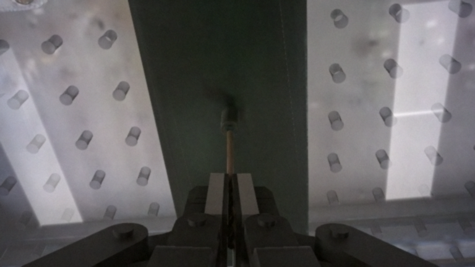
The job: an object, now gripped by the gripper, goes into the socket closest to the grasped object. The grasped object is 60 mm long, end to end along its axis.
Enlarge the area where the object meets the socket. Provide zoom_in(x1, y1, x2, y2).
zoom_in(190, 100, 290, 200)
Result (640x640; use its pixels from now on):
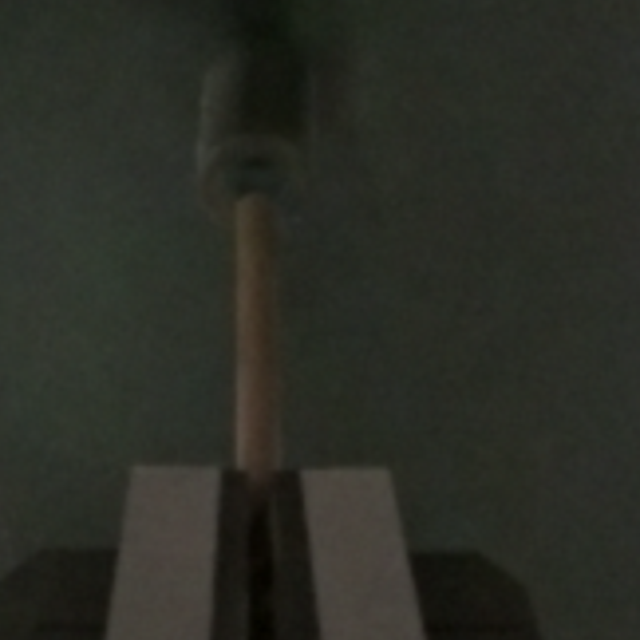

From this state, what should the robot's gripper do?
Tilt the object's tail end 5.8° towards the camera, pivoting on its leading end. Then guide it straight in.

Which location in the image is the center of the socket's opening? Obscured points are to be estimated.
(255, 187)

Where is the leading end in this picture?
(256, 205)

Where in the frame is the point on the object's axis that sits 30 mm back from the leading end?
(258, 520)

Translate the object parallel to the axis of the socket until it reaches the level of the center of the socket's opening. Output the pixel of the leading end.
(257, 185)

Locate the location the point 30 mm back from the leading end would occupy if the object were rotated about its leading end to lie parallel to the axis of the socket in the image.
(244, 479)
